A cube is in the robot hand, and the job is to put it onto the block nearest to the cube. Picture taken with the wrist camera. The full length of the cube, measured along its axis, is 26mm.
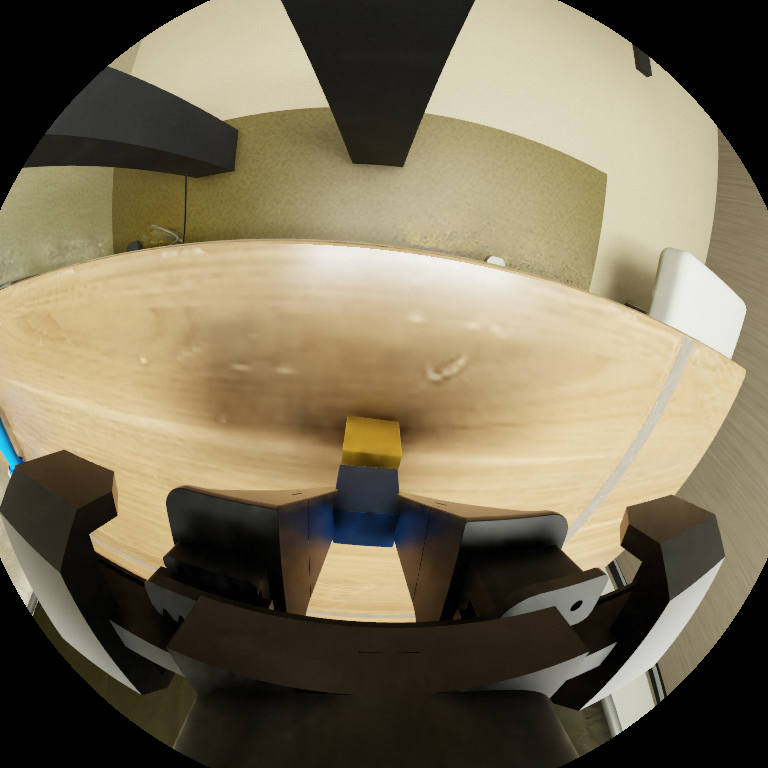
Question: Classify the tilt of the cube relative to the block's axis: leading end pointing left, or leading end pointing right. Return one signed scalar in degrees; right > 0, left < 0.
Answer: +0.6

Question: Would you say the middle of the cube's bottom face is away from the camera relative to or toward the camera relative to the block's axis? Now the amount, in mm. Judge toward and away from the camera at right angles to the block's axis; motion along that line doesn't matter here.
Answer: toward, 0.3 mm

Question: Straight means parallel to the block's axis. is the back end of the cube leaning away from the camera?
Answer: no

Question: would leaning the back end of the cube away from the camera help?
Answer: yes

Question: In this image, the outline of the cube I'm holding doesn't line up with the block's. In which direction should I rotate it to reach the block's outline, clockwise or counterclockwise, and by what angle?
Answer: Clockwise, 3.3°.

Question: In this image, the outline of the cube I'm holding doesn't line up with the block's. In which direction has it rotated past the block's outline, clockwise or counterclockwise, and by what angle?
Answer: Counterclockwise, 3.3°.

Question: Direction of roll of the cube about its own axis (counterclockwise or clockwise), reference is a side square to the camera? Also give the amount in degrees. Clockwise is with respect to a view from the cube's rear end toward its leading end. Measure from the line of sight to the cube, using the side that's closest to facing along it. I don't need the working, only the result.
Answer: clockwise, 2.1°

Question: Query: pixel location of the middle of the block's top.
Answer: (368, 473)

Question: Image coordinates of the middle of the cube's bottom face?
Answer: (366, 485)

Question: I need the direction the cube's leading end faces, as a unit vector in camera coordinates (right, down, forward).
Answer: [-0.01, -0.43, 0.90]

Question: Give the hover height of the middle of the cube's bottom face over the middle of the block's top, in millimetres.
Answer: 7.6 mm

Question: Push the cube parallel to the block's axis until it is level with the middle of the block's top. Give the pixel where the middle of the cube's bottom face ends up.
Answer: (367, 473)
